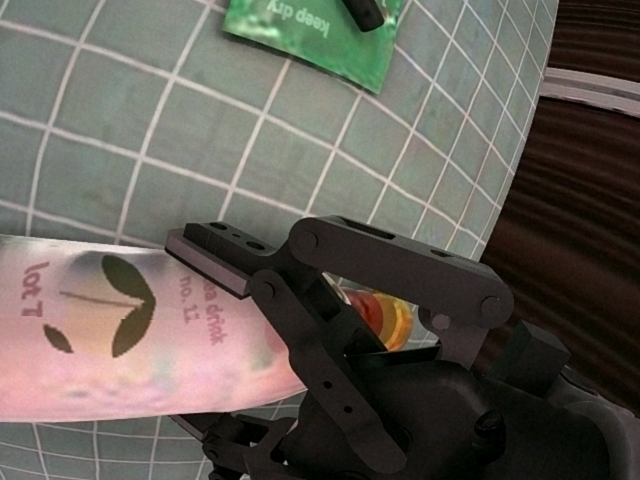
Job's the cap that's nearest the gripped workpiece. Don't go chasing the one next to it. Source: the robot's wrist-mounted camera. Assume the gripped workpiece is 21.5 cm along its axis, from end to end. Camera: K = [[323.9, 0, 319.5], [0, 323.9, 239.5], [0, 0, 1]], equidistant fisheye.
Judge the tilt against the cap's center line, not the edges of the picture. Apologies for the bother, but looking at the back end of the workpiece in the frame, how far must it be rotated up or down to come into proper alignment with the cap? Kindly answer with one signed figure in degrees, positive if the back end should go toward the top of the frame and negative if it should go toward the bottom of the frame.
+12°

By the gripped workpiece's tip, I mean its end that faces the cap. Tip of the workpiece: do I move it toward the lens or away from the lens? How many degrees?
Toward the lens, 5°

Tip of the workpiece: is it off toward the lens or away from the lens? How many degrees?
Away from the lens, 5°
